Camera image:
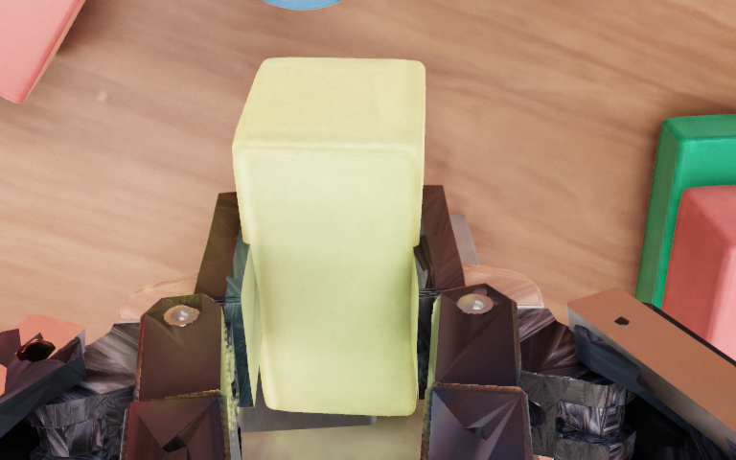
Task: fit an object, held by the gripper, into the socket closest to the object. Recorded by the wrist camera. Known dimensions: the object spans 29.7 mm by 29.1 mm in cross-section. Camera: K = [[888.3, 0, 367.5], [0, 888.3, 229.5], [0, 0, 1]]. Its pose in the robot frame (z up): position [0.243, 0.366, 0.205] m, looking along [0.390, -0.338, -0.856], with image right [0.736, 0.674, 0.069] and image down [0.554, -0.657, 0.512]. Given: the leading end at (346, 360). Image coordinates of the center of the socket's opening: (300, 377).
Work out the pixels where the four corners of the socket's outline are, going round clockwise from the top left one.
(232, 335), (368, 328), (377, 424), (220, 434)

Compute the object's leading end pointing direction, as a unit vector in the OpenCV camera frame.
[0.02, 0.79, 0.61]

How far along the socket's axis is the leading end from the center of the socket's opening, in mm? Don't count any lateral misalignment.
3.7 mm

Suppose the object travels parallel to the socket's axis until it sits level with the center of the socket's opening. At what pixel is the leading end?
(347, 374)

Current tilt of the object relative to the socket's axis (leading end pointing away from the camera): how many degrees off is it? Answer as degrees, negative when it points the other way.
7

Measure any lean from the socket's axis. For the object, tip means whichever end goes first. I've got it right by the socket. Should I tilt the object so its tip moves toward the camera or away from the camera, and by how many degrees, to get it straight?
Tip toward the camera, 7°

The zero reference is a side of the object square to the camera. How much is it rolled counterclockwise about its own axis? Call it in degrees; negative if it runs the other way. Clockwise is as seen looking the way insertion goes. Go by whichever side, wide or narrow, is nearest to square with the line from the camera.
-7

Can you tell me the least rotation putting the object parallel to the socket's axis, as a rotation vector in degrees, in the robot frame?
[-5, -5, 0]

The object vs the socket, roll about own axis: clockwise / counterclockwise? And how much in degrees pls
clockwise, 8°

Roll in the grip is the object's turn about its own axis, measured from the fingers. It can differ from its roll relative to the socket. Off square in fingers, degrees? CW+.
+6°

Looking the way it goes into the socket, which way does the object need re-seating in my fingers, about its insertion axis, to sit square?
Counterclockwise

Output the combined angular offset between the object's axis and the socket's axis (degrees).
7°
